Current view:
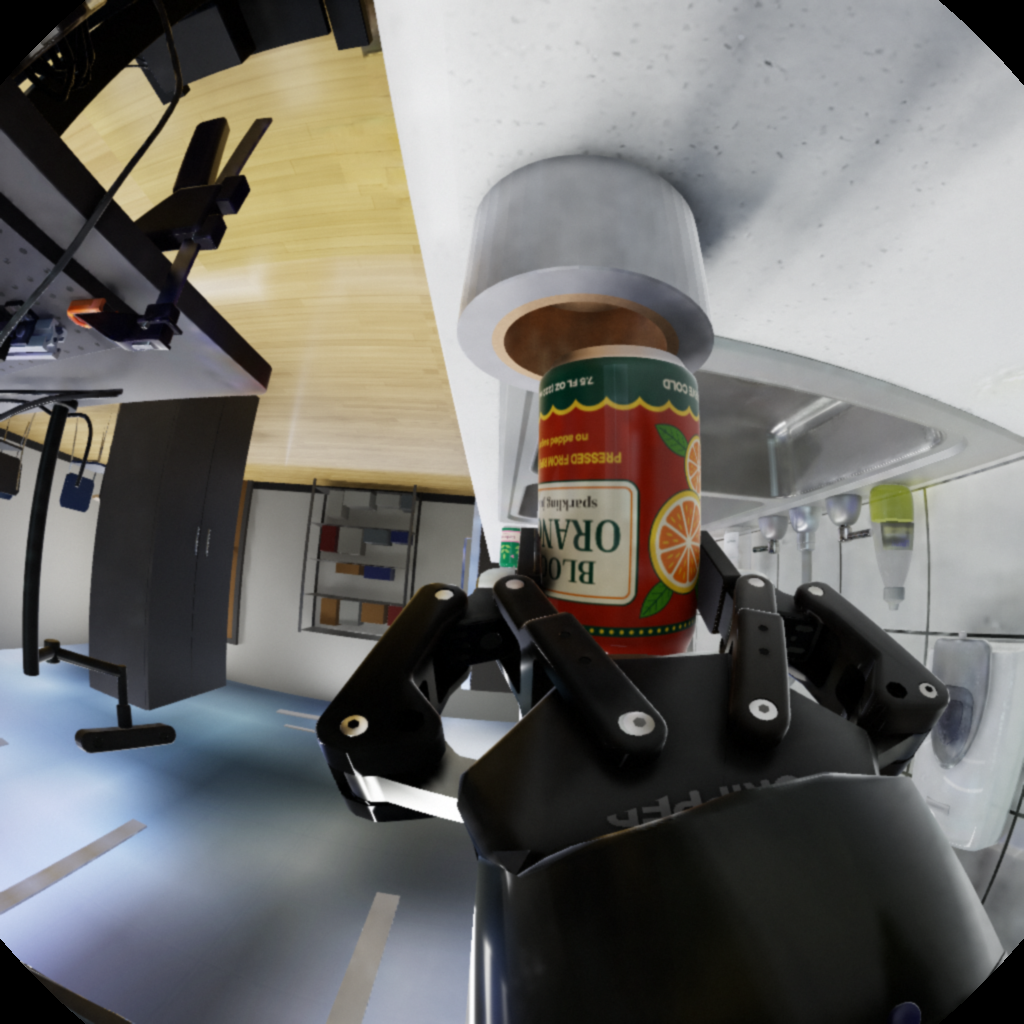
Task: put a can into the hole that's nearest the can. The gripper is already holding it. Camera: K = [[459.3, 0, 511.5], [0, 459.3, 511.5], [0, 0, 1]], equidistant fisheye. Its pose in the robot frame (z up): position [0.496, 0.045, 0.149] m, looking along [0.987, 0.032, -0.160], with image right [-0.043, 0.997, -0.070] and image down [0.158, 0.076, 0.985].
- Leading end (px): (617, 366)
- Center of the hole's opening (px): (585, 348)
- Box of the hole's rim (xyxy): [503, 301, 666, 383]
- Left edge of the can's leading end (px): (551, 367)
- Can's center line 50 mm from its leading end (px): (619, 503)
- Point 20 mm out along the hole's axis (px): (584, 395)
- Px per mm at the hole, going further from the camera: 1.3
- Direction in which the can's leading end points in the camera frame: [0.02, -1.00, 0.00]
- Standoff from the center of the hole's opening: 10 mm
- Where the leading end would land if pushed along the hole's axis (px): (617, 342)
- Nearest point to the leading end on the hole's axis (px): (585, 372)
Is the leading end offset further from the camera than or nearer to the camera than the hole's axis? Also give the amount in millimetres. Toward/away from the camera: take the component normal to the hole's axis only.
Nearer, 5 mm
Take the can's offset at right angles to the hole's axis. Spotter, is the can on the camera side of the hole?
Yes
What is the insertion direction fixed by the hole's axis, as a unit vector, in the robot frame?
[0.00, 0.00, -1.00]
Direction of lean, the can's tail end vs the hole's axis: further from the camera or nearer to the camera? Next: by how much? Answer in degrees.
Further, 10°
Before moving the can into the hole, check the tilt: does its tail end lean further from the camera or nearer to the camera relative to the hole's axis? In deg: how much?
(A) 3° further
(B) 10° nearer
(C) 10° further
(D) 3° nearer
C
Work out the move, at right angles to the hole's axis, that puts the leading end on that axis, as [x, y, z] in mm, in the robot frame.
[7.7, -10.8, 0.0]
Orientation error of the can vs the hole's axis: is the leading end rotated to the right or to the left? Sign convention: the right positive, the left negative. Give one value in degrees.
-1
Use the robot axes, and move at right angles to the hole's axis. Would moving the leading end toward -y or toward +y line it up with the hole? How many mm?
-y, 11 mm
